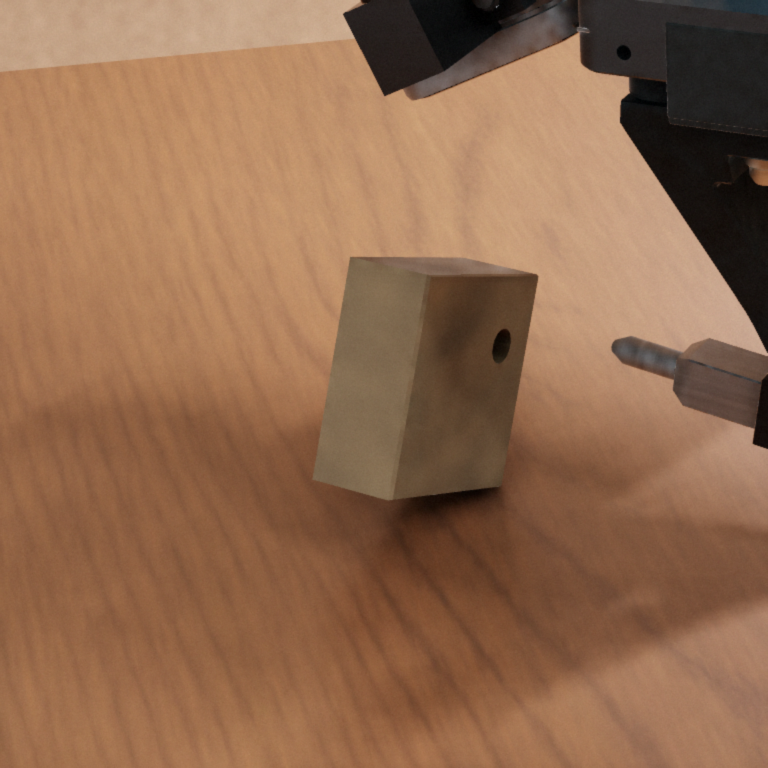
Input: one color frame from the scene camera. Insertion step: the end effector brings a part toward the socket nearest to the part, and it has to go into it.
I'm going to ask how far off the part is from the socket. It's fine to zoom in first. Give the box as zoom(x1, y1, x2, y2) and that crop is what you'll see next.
zoom(358, 170, 768, 580)
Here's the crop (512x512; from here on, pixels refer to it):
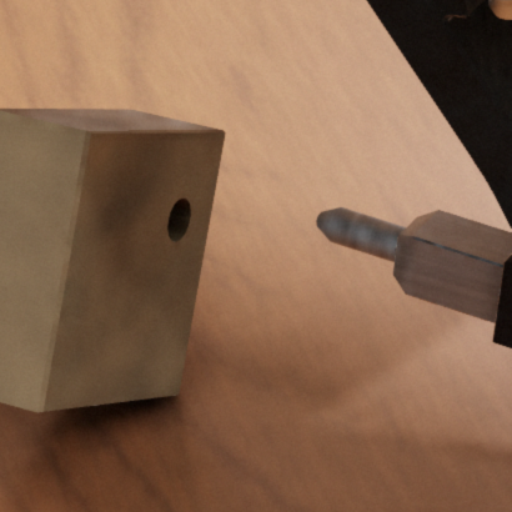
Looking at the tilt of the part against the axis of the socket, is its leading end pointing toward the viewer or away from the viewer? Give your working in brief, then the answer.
If it were straight, the part would be seen about 64° from end-on
It's seen about 71° from end-on
Its tail end leans 71 - 64 = 7° away from the viewer, so its leading end points toward the viewer
=> toward
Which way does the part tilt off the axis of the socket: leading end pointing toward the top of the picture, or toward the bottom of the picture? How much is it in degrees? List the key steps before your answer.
Leading end at (318, 218)
20 mm back along its center line: (440, 257)
If it were straight, that would be at (437, 247)
The difference has a component of 9.8 px toward the bottom of the picture
At about 6.79 px/mm, that's 9.8 / 6.79 = 1.4 mm
Its tail end leans asin(1.4 / 20) = 4° that way, so its leading end points toward the top of the picture
=> up, 4°
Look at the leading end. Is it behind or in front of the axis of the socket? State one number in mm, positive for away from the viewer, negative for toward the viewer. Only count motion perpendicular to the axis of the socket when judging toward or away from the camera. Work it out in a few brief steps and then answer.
Leading end at (318, 218), socket at (179, 219)
Gap along the axis ≈ 22.1 mm
Pushed straight in, it lands at (191, 188)
Its miss has a component of 4.4 px away from the viewer
Scale that way ≈ 3.07 px/mm
Offset = 4.4 / 3.07 = 1.4 mm
=> +1.4
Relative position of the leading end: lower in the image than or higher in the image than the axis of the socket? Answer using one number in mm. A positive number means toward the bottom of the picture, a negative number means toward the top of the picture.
-5.1
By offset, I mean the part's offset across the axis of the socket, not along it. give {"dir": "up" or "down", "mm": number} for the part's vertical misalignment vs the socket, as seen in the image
{"dir": "up", "mm": 5.1}
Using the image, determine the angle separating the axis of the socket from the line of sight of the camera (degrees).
62°
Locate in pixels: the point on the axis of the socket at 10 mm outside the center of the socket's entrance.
(236, 233)
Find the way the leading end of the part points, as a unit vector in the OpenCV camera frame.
[-0.88, -0.29, 0.38]
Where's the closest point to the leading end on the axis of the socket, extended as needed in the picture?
(306, 250)
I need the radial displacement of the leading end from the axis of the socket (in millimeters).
5.3 mm
